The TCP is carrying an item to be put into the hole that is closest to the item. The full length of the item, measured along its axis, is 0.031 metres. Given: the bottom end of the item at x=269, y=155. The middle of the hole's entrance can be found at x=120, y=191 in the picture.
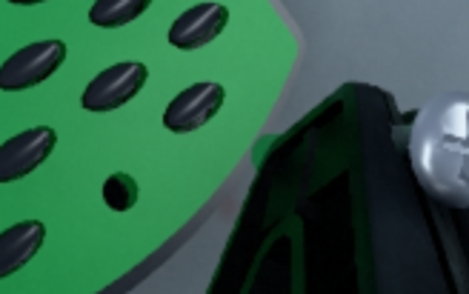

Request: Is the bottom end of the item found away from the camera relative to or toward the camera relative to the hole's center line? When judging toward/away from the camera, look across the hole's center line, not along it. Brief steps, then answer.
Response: Leading end at x=269, y=155, hole at x=120, y=191
Gap along the axis ≈ 32.7 mm
Pushed straight in, it lands at x=142, y=211
Its miss has a component of 13.2 px away from the camera
Scale that way ≈ 8.47 px/mm
Offset = 13.2 / 8.47 = 1.6 mm
Answer: Away
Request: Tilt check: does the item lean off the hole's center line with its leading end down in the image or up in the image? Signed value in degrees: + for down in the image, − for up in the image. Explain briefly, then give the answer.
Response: Leading end at x=269, y=155
20 mm back along its center line: x=386, y=151
If it were straight, that would be at x=382, y=105
The difference has a component of 42.6 px down in the image
At about 13.36 px/mm, that's 42.6 / 13.36 = 3.2 mm
Its back end leans asin(3.2 / 20) = 9° that way, so its leading end points up in the image
Answer: -9
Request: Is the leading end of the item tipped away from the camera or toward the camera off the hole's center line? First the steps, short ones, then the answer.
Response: Leading end at x=269, y=155
20 mm back along its center line: x=386, y=151
If it were straight, that would be at x=382, y=105
The difference has a component of 13.9 px toward the camera
At about 10.79 px/mm, that's 13.9 / 10.79 = 1.3 mm
Its back end leans asin(1.3 / 20) = 4° that way, so its leading end points away from the camera
Answer: Away
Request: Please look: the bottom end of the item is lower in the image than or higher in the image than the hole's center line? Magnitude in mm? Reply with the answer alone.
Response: Lower, 3.0 mm
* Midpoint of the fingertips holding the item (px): x=353, y=149
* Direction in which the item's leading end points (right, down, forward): [-0.46, 0.24, 0.85]
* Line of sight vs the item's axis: 26 degrees
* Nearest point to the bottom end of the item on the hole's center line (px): x=242, y=131
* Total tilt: 10 degrees
